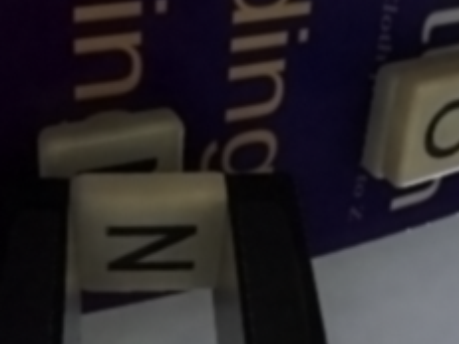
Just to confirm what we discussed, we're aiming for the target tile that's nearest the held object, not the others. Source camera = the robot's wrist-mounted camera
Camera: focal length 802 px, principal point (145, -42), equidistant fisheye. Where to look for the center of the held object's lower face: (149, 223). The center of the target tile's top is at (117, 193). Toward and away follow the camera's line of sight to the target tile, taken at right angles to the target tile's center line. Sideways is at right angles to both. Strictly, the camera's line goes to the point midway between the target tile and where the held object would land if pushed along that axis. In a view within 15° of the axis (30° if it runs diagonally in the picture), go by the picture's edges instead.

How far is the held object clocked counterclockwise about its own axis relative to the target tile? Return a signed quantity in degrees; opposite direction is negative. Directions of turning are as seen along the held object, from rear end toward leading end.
3

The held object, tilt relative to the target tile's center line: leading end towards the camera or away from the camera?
Towards

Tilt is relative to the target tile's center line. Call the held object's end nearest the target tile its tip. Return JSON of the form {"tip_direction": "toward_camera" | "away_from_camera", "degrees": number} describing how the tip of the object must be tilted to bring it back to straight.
{"tip_direction": "away_from_camera", "degrees": 2}

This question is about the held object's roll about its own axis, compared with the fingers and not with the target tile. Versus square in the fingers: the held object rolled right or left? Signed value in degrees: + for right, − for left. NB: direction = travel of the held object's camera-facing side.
-1

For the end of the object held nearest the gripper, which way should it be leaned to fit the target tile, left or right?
right

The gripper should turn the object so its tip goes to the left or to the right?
So the tip goes to the left.

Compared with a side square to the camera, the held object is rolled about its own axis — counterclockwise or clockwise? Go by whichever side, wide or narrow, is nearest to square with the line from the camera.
Clockwise

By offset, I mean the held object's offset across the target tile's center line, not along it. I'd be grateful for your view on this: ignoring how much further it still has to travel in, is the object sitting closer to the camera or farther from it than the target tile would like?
farther

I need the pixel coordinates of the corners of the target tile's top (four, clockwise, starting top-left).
(44, 143), (187, 119), (181, 234), (50, 261)

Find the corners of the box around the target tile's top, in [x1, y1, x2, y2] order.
[44, 119, 187, 261]

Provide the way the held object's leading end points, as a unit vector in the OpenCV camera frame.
[-0.02, -0.49, 0.87]

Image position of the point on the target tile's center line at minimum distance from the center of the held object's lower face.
(133, 219)

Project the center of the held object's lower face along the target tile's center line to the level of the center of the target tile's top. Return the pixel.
(133, 197)
